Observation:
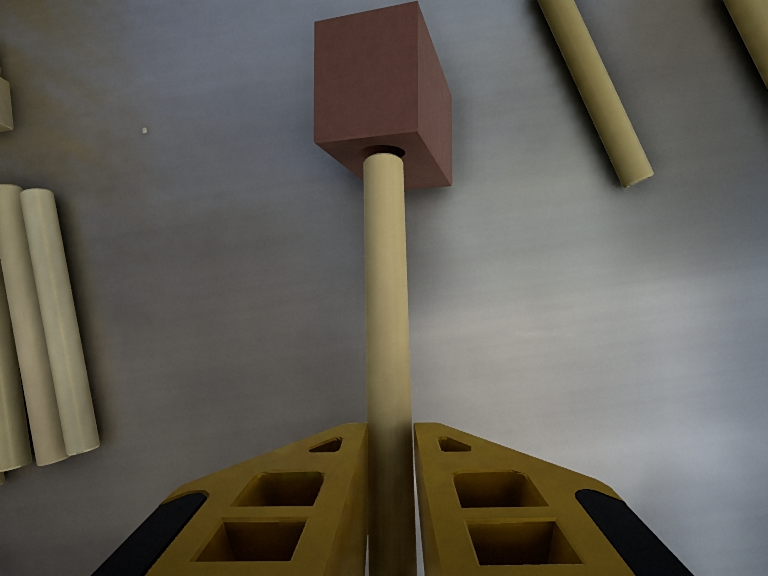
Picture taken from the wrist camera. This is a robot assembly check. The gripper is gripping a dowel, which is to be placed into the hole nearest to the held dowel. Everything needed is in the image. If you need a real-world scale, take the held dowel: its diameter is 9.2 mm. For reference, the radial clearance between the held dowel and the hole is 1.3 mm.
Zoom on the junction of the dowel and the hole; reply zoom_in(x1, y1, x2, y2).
zoom_in(260, 90, 490, 320)
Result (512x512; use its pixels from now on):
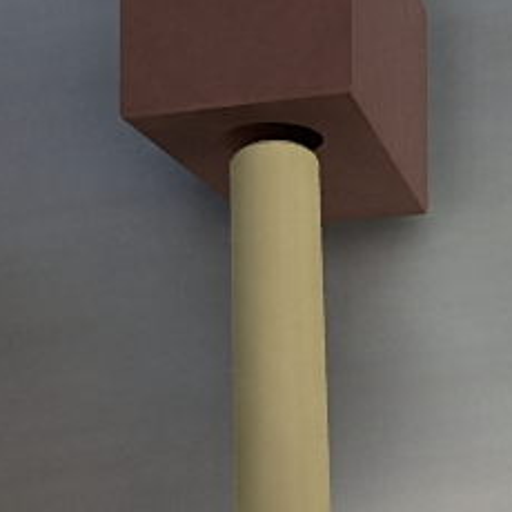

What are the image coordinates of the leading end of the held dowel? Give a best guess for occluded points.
(274, 160)

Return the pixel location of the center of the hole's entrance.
(271, 140)

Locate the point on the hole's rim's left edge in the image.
(219, 140)

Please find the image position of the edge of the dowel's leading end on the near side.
(273, 137)

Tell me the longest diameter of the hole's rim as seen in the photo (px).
104 px

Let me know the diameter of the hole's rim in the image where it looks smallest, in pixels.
35 px

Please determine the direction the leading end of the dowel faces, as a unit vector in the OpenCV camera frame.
[-0.02, -0.97, 0.23]

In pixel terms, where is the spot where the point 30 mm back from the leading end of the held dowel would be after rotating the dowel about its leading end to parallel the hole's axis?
(274, 450)

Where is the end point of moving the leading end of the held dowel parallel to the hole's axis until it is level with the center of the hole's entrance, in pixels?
(274, 112)

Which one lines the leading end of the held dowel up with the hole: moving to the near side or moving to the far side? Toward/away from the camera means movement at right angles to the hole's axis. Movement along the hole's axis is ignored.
Far side

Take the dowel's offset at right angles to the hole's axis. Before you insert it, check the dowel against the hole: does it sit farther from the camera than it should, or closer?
Closer

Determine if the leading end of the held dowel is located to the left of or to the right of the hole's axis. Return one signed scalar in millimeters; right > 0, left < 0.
0

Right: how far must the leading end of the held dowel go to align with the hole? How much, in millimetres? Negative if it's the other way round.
0

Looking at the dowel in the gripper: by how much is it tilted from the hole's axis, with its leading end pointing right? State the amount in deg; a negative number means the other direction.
-1

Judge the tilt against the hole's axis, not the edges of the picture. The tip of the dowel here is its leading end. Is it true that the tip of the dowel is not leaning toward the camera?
Yes

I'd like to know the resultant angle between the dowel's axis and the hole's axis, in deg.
10°
